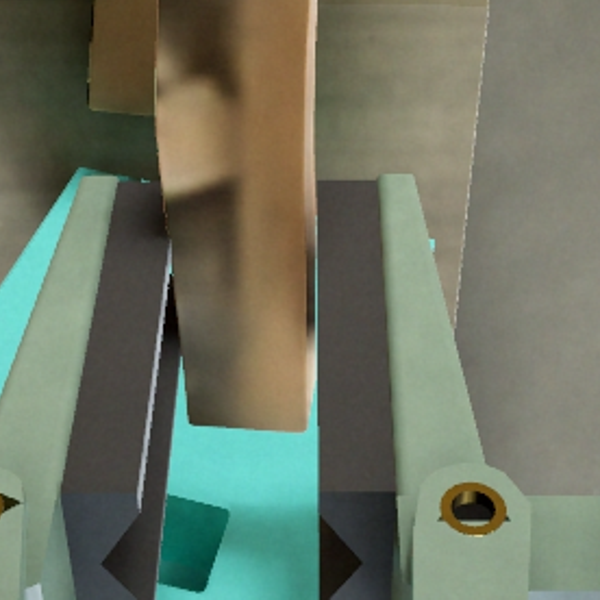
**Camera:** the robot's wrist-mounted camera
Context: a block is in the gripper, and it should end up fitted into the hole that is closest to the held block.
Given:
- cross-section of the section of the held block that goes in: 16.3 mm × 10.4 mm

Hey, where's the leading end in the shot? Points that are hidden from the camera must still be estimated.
(252, 404)
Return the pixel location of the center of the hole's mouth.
(144, 532)
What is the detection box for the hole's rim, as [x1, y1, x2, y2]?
[49, 474, 233, 595]
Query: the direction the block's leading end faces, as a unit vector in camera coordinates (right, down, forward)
[0.01, 0.84, 0.54]
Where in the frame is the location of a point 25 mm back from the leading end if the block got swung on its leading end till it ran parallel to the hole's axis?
(267, 255)
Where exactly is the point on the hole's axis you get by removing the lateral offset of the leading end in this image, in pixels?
(151, 399)
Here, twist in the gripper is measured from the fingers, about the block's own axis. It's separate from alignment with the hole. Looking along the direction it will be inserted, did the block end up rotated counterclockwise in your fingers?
No
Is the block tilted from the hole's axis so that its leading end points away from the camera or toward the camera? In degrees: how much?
3 degrees away
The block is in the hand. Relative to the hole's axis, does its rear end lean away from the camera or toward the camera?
toward
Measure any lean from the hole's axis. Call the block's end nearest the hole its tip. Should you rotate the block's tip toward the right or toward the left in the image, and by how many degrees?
Toward the left, 6°
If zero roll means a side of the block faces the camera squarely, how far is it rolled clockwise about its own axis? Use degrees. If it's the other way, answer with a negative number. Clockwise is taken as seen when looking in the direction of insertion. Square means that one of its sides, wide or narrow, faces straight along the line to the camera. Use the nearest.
12
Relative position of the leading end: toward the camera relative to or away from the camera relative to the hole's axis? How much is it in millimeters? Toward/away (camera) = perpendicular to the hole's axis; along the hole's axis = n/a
0.3 mm away
